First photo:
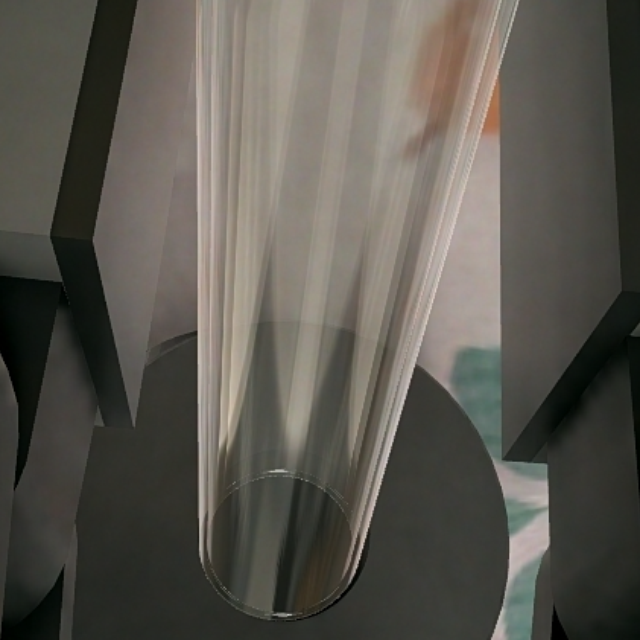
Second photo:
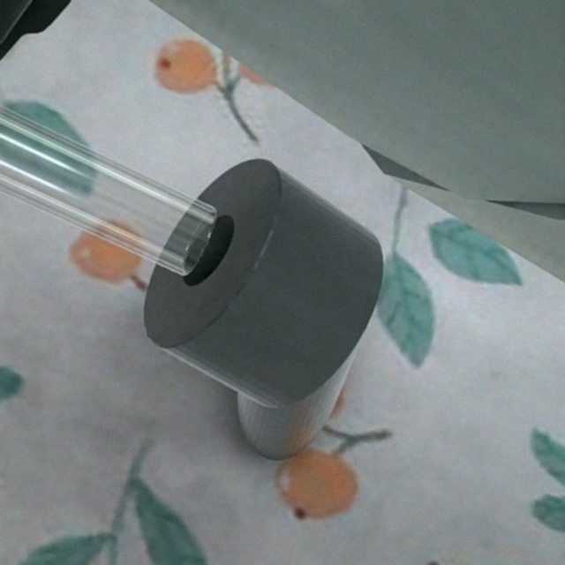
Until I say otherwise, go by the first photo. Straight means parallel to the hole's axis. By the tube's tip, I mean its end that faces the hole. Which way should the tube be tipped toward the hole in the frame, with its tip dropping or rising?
rising
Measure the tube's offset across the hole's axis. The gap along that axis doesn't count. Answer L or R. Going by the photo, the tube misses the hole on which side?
L
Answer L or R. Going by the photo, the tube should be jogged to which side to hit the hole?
R
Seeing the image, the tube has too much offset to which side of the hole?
The left
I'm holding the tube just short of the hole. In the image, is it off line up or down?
down
